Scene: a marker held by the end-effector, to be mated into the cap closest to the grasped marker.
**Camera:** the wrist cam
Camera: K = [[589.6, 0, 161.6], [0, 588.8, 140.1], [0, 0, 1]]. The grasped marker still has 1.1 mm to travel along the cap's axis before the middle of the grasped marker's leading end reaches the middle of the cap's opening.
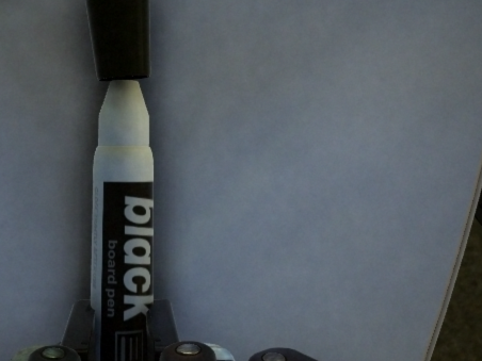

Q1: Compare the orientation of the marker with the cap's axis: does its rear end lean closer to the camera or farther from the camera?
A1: Closer

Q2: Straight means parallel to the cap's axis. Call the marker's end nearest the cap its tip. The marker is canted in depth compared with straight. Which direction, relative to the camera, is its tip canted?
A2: Away from the camera

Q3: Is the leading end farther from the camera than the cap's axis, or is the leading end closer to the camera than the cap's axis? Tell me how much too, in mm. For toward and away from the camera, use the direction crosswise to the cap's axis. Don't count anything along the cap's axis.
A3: Hard to tell from this view: probably between 3 mm closer and 12 mm farther. I'd look again from closer, or from another side.

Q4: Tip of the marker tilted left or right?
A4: Right

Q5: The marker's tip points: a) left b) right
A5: b
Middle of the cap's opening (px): (124, 77)
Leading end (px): (124, 81)
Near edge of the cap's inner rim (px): (123, 75)
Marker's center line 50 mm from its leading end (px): (122, 256)
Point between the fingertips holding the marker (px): (122, 331)
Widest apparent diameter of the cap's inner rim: 52 px
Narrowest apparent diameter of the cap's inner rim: 4 px
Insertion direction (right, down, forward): [-0.08, -1.00, -0.03]
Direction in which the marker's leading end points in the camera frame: [0.01, -1.00, 0.04]
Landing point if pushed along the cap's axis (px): (124, 78)
